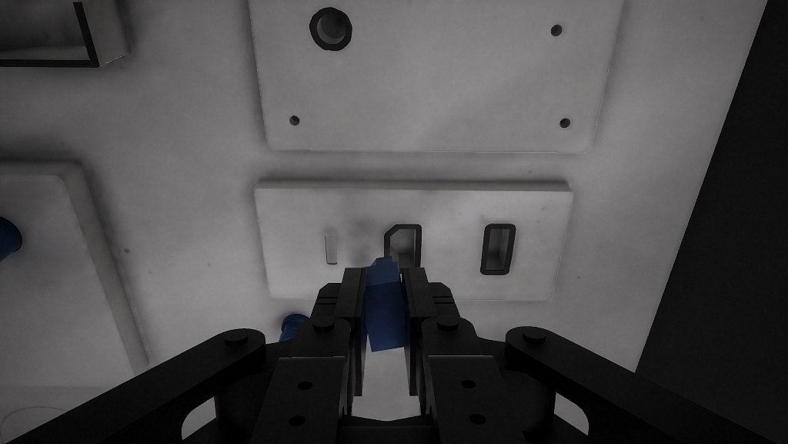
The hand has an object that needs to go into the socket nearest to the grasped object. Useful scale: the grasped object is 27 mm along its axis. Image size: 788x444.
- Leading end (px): [384, 281]
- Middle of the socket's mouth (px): [402, 249]
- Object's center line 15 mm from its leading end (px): [384, 300]
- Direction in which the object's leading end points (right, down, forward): [-0.02, -0.28, 0.96]
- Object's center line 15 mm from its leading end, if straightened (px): [383, 310]
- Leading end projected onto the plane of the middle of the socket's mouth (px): [386, 242]
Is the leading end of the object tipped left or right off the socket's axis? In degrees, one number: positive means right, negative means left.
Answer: -1
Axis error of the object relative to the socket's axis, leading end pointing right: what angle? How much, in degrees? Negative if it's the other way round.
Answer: -1
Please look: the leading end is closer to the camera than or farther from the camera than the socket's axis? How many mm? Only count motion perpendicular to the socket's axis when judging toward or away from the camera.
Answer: 3 mm closer
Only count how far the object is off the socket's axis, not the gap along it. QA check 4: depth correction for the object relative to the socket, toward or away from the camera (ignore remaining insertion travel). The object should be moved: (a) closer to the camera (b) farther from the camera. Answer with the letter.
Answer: b
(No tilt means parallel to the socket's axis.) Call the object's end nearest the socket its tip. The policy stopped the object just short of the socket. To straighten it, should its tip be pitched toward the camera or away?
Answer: Its tip should be pitched toward the camera.
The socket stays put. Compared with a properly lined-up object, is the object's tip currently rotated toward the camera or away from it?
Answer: The tip is rotated 15° away from the camera.
